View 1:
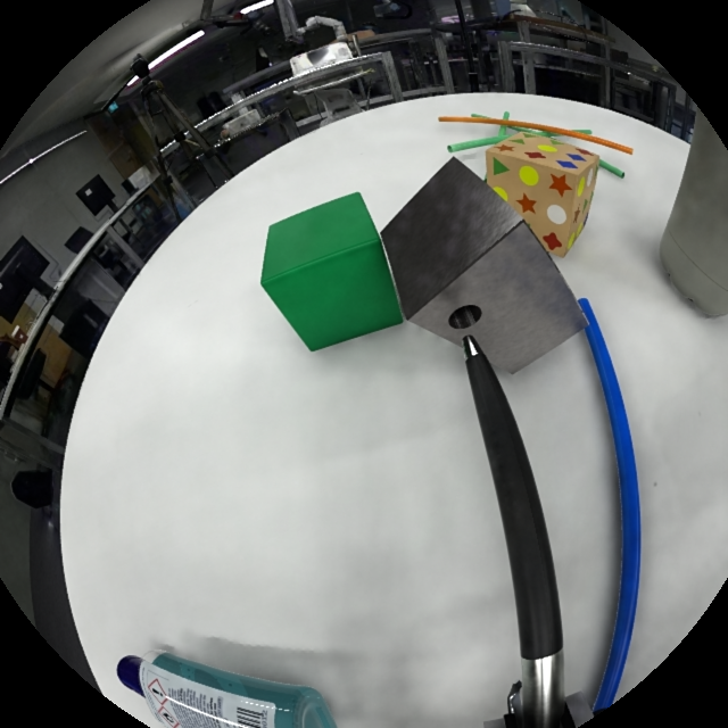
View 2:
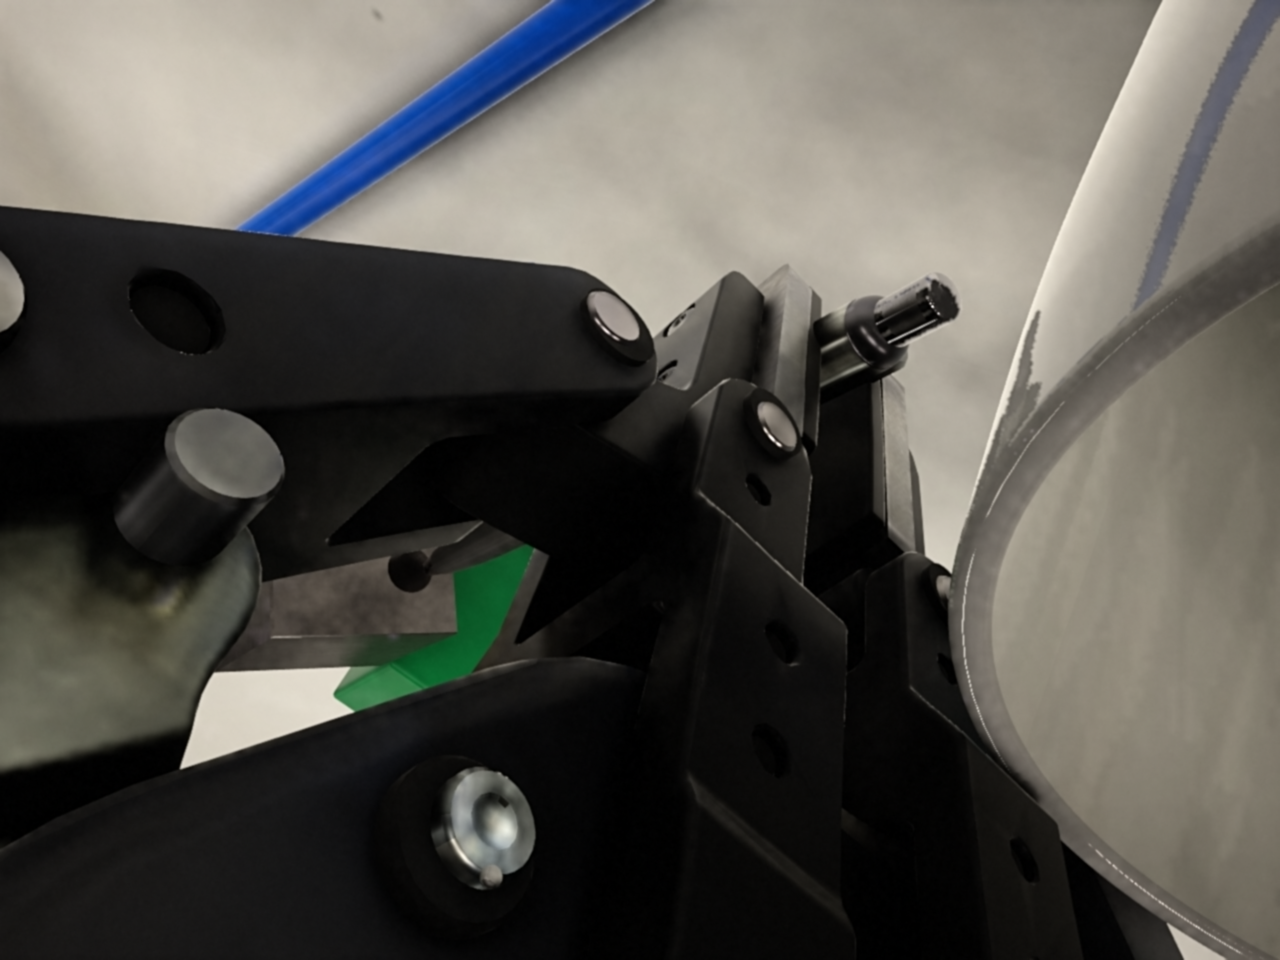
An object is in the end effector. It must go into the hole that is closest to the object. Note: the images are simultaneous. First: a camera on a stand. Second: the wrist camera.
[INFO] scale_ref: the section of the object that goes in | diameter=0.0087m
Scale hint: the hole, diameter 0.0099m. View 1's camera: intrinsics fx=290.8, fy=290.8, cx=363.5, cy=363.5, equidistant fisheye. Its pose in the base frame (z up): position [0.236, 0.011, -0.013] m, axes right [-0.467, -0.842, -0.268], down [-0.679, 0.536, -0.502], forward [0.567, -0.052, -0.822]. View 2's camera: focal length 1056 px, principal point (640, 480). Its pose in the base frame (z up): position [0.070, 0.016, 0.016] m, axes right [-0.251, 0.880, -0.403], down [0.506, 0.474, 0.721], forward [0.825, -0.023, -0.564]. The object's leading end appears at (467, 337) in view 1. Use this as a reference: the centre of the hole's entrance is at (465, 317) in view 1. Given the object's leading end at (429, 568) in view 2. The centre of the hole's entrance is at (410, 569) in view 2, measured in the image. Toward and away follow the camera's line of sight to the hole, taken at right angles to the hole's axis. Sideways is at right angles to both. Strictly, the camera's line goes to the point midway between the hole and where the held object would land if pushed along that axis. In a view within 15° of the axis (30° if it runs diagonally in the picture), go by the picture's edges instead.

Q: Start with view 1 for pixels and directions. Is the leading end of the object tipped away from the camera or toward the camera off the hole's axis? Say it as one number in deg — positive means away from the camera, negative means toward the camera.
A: 1
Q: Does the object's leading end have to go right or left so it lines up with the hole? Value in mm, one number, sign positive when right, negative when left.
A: 2
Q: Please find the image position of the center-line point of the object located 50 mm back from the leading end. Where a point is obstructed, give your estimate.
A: (526, 537)
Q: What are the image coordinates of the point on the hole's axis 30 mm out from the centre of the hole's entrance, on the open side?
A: (503, 418)
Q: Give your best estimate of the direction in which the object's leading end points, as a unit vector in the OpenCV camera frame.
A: [-0.11, -0.82, 0.56]
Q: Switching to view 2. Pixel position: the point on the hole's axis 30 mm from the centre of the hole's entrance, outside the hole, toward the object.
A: (472, 533)
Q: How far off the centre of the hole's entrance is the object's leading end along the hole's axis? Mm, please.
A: 7 mm
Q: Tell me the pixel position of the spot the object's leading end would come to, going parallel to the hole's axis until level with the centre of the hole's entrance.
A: (416, 575)
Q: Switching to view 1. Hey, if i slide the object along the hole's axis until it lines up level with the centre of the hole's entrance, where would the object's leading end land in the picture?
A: (459, 318)
